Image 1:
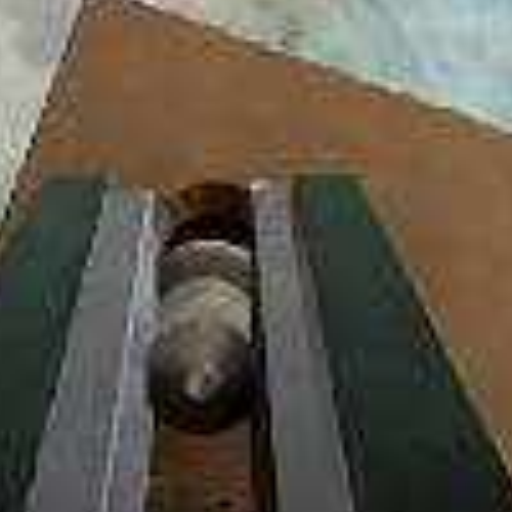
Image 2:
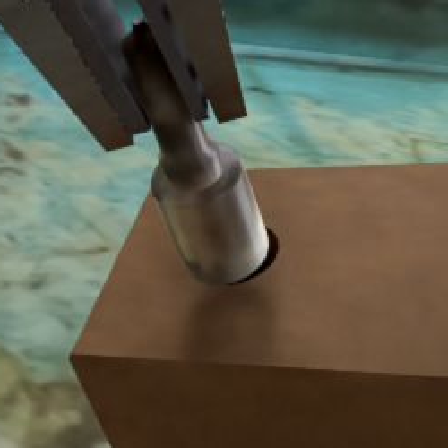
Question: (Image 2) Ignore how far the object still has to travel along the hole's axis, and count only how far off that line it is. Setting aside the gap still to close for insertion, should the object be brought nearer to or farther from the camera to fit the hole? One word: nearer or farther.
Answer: farther
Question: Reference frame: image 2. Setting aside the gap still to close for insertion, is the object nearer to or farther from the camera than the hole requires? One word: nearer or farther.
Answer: nearer
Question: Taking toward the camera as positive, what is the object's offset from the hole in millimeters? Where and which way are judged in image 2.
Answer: 6 mm
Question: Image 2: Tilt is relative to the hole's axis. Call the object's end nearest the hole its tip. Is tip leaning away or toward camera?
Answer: away
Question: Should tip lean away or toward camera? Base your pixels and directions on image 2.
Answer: toward
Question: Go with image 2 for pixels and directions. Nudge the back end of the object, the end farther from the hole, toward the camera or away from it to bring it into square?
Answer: Away from it
